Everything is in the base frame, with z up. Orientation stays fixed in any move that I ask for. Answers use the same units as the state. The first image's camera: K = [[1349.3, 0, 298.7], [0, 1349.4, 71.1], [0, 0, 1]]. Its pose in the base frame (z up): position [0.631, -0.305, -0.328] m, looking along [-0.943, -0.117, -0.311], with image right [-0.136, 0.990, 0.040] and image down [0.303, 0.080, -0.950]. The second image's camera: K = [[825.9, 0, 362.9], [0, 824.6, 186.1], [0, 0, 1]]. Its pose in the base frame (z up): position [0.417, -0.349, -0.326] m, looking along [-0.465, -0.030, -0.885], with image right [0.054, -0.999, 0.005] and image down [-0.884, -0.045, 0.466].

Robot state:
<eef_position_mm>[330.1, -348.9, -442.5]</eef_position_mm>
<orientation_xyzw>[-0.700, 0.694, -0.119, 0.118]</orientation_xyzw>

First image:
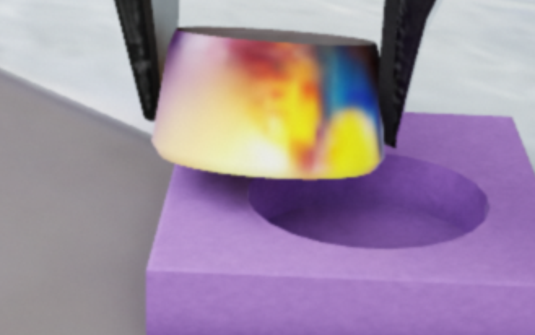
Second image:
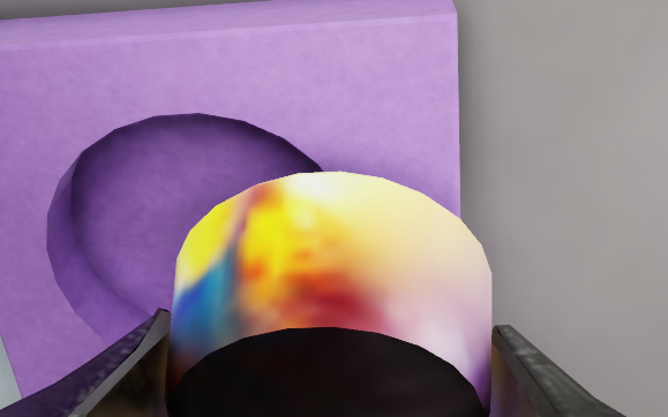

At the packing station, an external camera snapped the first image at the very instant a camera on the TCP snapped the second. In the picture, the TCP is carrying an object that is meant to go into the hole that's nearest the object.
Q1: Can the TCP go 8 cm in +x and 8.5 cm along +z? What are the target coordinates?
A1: [410.1, -348.9, -357.5]
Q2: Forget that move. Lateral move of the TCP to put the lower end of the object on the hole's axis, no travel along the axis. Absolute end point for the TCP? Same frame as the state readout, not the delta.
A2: [329.5, -324.3, -442.5]
